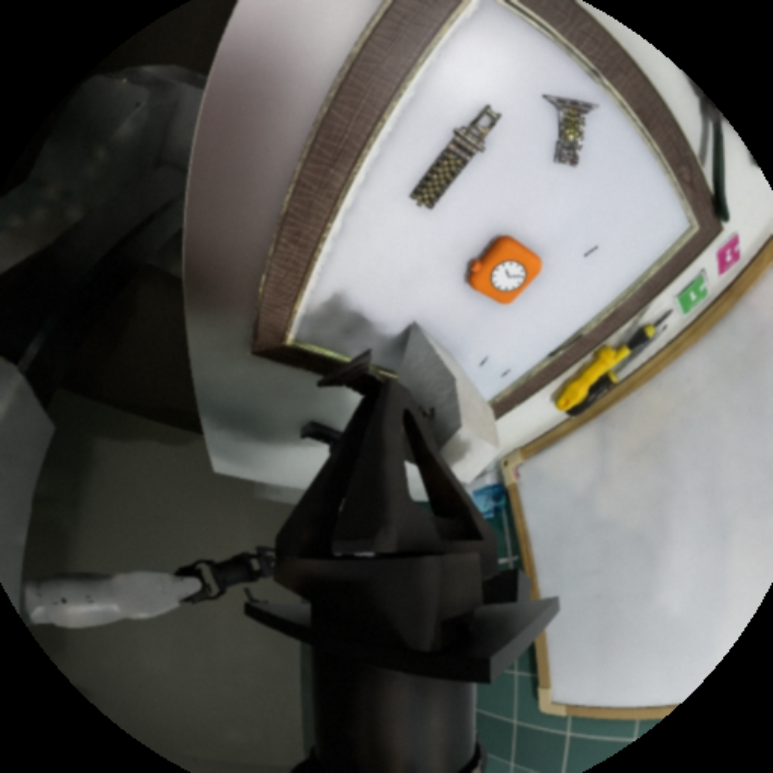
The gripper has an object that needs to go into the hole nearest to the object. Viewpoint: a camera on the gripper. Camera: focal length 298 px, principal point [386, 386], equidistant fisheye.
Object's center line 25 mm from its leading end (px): [389, 398]
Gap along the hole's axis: 0.0032 m
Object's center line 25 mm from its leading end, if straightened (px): [388, 399]
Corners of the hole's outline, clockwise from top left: [408, 418], [434, 406], [435, 418], [408, 429]
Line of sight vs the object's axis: 44°
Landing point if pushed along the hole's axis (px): [425, 420]
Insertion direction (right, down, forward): [0.69, 0.42, 0.59]
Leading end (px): [421, 418]
